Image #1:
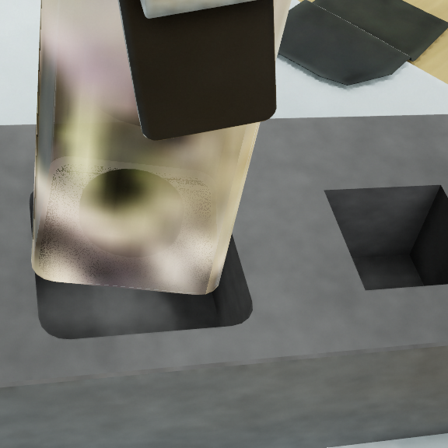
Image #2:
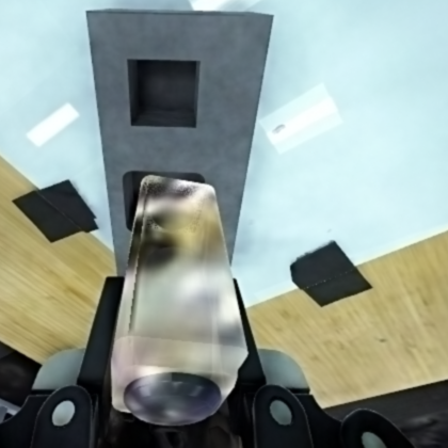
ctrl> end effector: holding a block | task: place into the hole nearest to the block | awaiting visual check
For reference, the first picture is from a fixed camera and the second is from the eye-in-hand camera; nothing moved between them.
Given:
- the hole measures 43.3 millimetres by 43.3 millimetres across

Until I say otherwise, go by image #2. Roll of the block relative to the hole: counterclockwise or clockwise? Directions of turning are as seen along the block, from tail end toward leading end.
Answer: clockwise
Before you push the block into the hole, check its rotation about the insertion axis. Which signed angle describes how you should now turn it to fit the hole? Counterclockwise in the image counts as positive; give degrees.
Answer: +10.8°
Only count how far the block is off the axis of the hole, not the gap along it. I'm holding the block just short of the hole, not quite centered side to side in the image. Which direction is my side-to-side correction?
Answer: Leftward.
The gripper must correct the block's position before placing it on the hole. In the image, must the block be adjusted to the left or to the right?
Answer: To the left
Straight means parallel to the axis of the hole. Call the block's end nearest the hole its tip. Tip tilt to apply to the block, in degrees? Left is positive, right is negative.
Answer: -1.7°
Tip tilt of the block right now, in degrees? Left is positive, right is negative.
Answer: +1.7°
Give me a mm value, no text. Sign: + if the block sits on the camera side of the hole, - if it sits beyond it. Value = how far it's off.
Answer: 1.3
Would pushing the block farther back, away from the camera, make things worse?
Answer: No
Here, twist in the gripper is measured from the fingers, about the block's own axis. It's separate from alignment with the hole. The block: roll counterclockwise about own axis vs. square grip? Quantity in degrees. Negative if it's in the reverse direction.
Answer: -9.6
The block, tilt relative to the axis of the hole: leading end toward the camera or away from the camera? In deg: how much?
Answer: 1.7° toward
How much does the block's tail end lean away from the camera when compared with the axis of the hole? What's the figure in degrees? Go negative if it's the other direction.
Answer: 1.7
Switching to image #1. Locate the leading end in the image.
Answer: (129, 224)
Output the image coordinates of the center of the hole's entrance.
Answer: (137, 249)
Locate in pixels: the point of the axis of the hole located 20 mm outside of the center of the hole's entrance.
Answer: (145, 182)
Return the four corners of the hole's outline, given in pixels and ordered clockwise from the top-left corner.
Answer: (27, 183), (215, 175), (258, 323), (40, 341)
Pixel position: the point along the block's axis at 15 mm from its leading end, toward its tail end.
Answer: (137, 172)
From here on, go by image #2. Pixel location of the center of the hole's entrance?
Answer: (163, 204)
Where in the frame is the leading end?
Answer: (172, 206)
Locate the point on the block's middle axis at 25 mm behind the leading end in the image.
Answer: (172, 244)
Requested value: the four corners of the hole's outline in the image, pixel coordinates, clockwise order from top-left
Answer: (121, 170), (205, 173), (200, 234), (126, 232)
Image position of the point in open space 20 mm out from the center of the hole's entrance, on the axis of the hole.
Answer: (160, 232)
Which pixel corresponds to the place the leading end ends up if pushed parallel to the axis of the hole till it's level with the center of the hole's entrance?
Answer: (173, 203)
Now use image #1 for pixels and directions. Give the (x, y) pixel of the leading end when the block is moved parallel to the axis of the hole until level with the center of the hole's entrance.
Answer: (128, 232)
